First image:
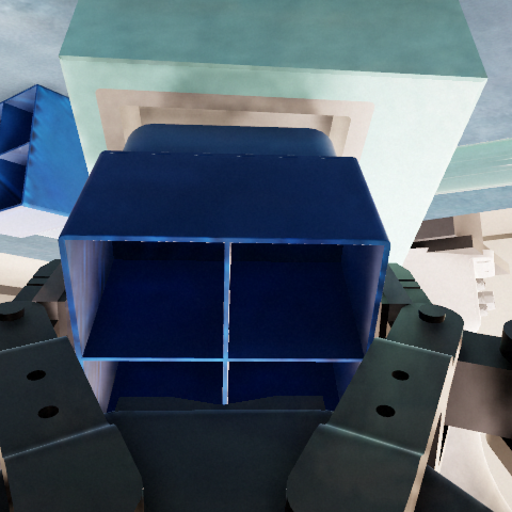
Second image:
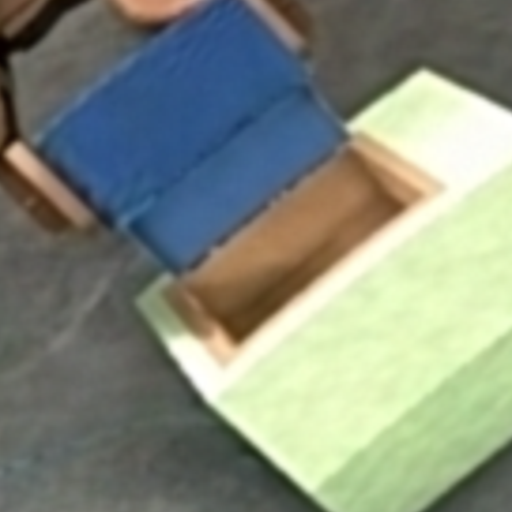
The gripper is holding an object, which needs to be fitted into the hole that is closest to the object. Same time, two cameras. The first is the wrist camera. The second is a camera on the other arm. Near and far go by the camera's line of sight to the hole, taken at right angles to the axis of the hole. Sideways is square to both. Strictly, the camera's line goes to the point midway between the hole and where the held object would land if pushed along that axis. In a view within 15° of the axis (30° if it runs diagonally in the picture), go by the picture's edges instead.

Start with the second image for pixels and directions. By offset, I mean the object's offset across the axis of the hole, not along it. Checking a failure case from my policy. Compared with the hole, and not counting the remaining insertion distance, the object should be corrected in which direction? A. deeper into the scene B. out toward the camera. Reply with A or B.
B
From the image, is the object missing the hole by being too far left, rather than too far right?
Yes
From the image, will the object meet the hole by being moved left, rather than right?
No
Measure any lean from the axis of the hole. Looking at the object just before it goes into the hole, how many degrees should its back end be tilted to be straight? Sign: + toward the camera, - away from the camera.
+21°
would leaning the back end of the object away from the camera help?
no
